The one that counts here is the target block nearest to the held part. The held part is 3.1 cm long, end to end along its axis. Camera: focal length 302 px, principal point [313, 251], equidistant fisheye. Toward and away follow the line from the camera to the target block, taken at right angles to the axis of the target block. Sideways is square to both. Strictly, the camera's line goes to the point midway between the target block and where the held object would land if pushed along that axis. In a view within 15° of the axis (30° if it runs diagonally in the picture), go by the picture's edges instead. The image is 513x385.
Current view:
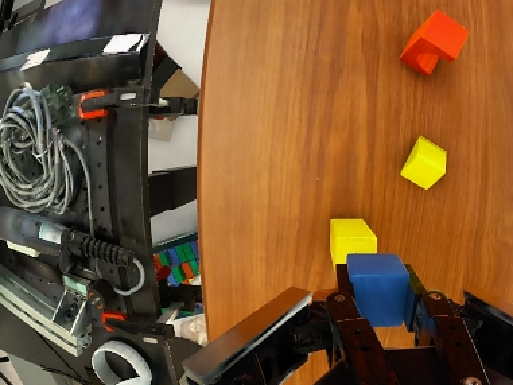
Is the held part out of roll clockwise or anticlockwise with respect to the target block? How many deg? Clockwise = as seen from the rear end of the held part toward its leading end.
Clockwise, 1°
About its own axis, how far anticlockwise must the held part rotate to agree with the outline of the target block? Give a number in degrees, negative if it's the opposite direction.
+1
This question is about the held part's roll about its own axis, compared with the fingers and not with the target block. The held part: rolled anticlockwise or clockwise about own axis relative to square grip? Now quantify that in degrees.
Clockwise, 1°
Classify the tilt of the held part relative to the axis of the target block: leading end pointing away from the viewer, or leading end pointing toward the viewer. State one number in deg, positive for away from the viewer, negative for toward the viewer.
-1
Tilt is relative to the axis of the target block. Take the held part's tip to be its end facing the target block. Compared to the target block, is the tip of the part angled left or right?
Right.
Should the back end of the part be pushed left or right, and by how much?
Right, 4°
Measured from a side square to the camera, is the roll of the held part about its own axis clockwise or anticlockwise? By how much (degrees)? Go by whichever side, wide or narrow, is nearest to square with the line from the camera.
Clockwise, 20°
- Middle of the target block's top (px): [356, 257]
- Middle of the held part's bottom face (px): [370, 276]
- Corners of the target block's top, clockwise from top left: [335, 237], [377, 237], [375, 276], [335, 277]
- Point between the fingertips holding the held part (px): [371, 279]
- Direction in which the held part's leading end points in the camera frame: [0.04, -0.35, 0.94]
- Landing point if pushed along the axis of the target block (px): [360, 256]
